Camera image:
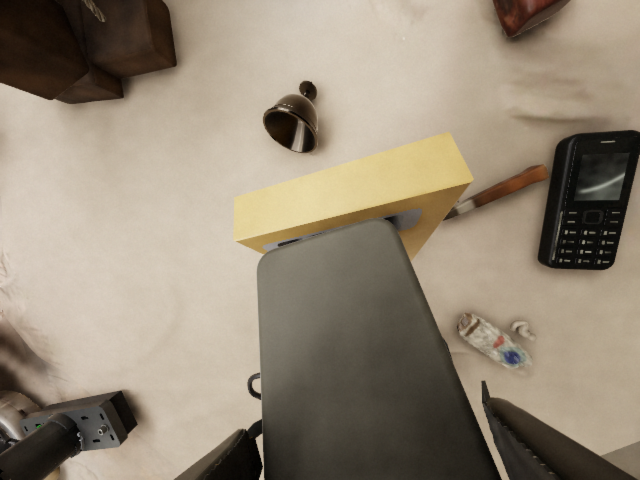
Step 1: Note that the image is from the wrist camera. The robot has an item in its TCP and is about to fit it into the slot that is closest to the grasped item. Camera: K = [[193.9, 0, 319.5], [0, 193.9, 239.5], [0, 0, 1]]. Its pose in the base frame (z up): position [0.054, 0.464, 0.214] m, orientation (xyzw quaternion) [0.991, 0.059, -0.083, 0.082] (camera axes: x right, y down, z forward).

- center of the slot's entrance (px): (338, 236)
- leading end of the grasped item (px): (321, 238)
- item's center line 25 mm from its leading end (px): (335, 303)
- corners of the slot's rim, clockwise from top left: (274, 244), (405, 213), (400, 229), (290, 253)
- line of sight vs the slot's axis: 69.0 degrees
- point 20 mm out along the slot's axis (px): (346, 277)
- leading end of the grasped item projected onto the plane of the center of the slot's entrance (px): (319, 224)
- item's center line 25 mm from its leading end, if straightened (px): (331, 304)
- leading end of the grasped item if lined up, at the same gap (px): (341, 248)
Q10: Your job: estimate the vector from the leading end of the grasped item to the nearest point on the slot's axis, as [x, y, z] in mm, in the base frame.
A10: [7.5, -6.1, -15.9]
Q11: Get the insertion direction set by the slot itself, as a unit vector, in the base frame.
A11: [-0.31, 0.83, -0.47]
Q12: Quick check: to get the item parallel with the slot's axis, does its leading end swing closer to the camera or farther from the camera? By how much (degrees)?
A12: 5.1 degrees closer
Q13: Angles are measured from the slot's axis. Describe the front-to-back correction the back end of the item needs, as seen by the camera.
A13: Leaning away from the camera
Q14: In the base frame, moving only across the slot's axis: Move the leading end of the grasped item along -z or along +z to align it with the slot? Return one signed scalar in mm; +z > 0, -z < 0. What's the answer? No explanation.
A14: -15.9
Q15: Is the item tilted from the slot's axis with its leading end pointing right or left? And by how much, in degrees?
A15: 3.3 degrees left
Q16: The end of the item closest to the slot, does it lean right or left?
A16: It leans left.
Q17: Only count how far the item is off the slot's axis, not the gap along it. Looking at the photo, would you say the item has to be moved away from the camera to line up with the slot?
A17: Yes
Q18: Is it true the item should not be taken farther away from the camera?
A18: No
